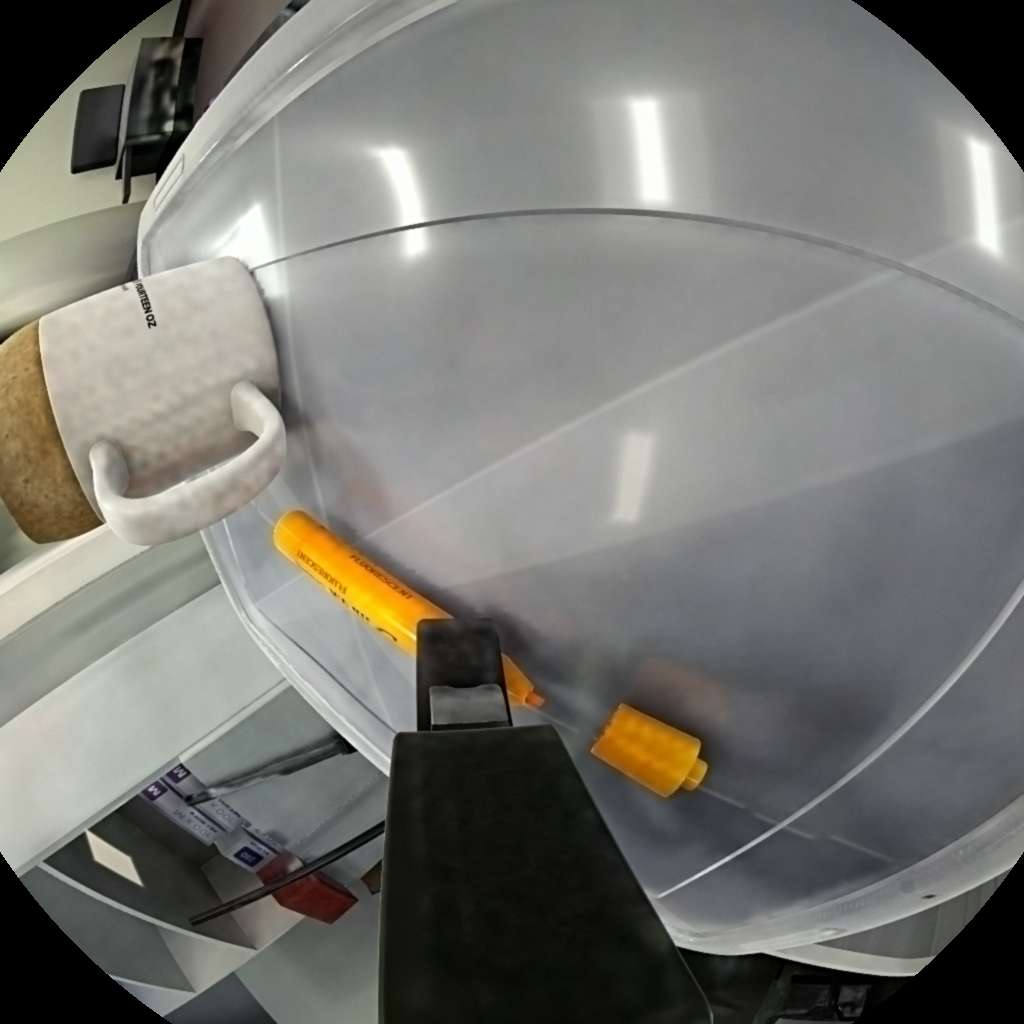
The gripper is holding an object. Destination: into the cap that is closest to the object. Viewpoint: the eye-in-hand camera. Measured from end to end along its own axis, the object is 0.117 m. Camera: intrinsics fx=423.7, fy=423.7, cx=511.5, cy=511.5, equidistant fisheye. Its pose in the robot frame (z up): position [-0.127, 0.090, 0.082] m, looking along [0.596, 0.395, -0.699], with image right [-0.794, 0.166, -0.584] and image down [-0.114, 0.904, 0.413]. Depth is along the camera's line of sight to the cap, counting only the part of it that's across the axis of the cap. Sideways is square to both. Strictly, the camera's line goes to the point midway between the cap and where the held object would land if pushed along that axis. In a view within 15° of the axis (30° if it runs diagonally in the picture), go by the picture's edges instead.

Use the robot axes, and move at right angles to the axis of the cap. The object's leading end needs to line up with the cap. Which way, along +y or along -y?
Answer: -y
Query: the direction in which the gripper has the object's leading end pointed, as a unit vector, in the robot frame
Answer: [-0.94, 0.34, -0.05]
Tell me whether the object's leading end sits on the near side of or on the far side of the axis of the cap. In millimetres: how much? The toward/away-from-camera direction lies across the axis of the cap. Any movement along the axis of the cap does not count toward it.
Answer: Hard to tell from this view: probably between 9 mm to the near side and 14 mm to the far side. A closer look or another angle would help.
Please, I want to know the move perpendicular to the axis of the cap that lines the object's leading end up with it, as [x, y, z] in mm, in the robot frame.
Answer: [-0.6, -1.7, -3.2]
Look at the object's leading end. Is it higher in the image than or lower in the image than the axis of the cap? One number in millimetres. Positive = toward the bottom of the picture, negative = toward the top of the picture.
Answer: +4
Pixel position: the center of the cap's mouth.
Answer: (606, 727)
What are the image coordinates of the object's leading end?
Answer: (542, 704)
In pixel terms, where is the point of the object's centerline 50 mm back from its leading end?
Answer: (406, 617)
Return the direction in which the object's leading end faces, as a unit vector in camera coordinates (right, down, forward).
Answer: [0.83, 0.40, -0.39]
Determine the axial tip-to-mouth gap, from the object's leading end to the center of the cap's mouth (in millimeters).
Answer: 18 mm
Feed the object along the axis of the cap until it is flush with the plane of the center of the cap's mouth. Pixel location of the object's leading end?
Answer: (599, 738)
